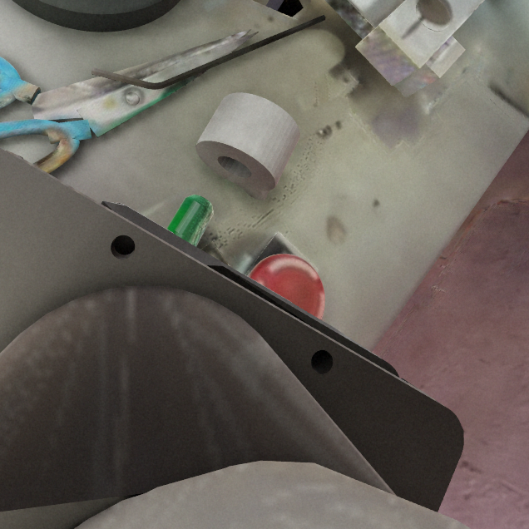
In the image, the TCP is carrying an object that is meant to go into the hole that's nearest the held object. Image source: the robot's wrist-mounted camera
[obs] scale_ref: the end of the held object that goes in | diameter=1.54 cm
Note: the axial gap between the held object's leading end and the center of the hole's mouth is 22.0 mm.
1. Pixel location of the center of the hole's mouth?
(234, 167)
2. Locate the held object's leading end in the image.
(203, 198)
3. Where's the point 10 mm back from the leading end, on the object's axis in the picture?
(192, 217)
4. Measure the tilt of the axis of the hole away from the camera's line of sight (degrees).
68.8
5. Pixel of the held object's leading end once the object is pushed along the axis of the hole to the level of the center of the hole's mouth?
(224, 160)
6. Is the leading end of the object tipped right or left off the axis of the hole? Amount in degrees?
0.0°
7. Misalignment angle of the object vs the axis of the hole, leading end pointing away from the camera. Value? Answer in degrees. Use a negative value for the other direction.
-0.2
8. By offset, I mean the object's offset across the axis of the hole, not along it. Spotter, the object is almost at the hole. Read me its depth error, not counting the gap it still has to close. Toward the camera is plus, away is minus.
+2.2 mm
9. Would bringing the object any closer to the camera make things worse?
Yes
